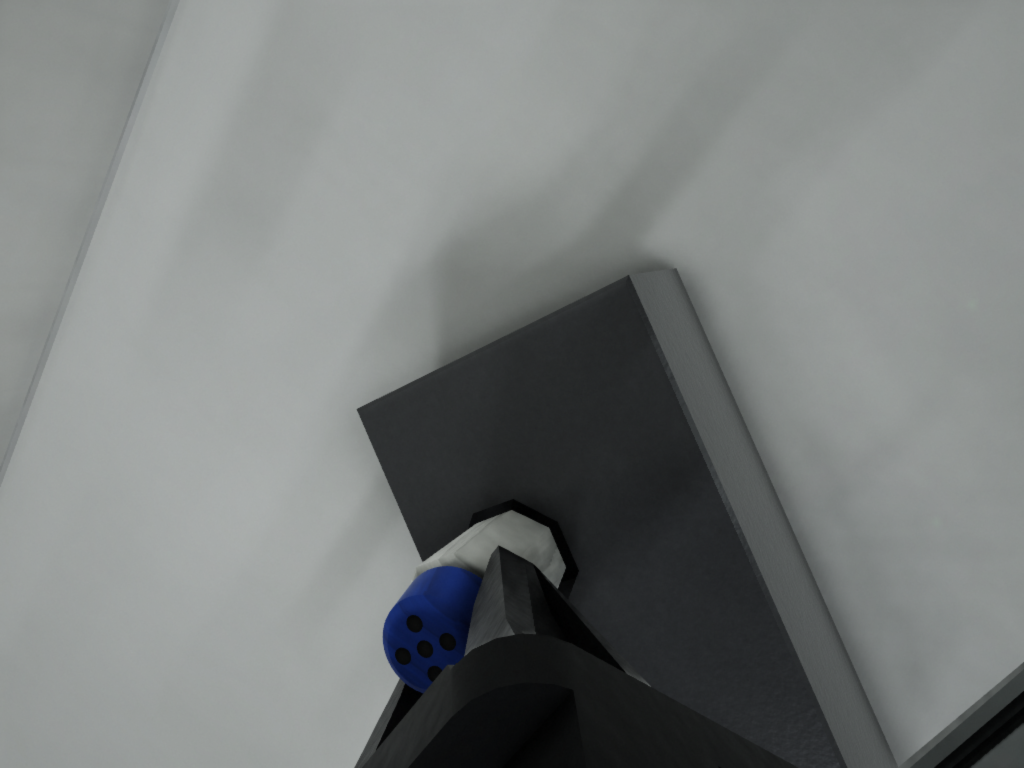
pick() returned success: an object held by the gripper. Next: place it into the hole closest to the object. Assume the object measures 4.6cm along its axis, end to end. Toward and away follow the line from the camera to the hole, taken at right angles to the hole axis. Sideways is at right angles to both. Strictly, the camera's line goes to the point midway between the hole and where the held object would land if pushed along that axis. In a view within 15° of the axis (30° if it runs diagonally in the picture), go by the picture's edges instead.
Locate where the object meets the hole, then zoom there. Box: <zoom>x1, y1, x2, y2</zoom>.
<zoom>340, 368, 740, 768</zoom>
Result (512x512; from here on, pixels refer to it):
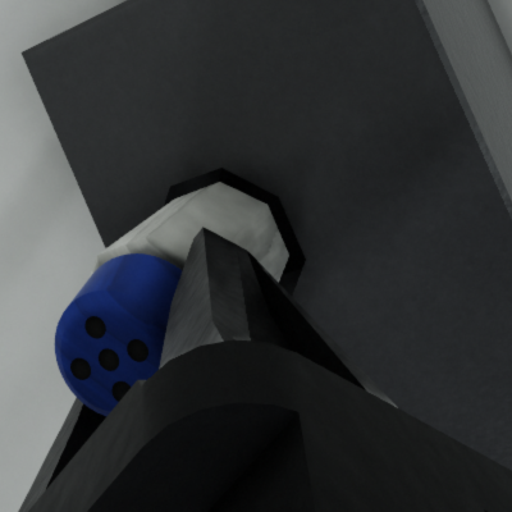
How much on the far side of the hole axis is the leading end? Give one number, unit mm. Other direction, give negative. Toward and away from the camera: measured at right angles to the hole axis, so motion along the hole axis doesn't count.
-2.8
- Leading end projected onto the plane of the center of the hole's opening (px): (235, 238)
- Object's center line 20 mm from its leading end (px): (182, 288)
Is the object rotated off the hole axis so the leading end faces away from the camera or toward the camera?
Away
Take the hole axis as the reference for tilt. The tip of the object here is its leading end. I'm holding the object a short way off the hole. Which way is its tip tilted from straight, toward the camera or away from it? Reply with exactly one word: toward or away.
away
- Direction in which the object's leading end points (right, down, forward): [0.33, -0.10, 0.94]
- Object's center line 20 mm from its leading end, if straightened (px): (169, 294)
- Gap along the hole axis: 4.0 mm
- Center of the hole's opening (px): (226, 248)
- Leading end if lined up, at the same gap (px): (216, 257)
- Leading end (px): (225, 246)
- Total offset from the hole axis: 2.8 mm
